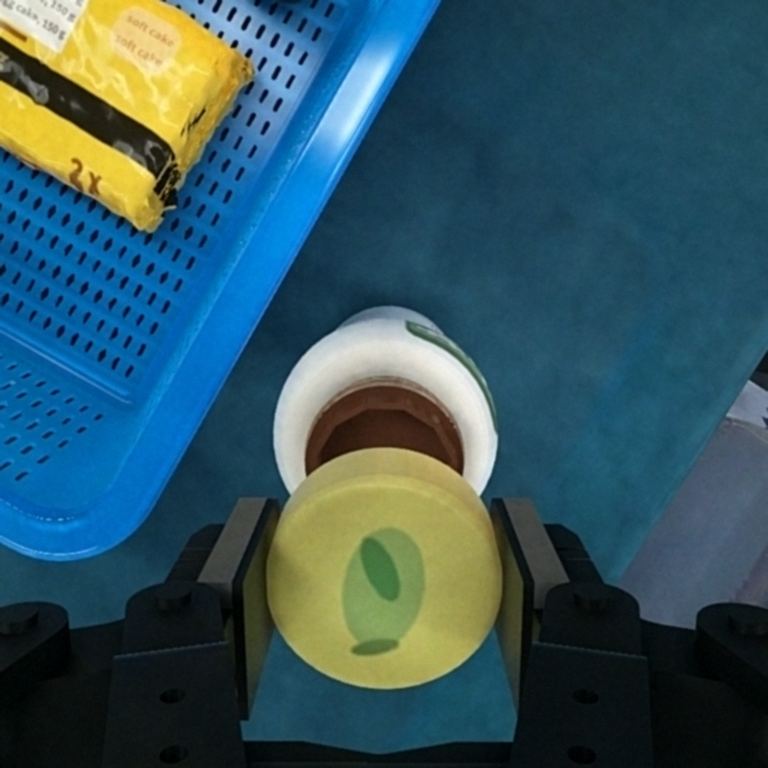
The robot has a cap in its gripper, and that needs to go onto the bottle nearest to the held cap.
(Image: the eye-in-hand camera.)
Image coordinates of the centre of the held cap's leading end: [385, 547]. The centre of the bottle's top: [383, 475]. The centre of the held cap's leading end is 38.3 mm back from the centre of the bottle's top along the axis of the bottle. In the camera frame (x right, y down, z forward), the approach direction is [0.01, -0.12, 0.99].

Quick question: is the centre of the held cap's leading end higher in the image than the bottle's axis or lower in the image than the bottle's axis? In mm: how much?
lower, 4.5 mm

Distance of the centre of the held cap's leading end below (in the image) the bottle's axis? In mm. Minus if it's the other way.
4.5

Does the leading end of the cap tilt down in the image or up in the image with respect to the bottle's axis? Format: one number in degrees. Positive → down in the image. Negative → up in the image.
-10
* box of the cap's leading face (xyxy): [276, 445, 493, 641]
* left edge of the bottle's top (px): [309, 475]
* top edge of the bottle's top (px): [383, 401]
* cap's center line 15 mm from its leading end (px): [383, 589]
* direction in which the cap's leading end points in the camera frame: [0.02, -0.28, 0.96]
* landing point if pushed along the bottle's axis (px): [386, 495]
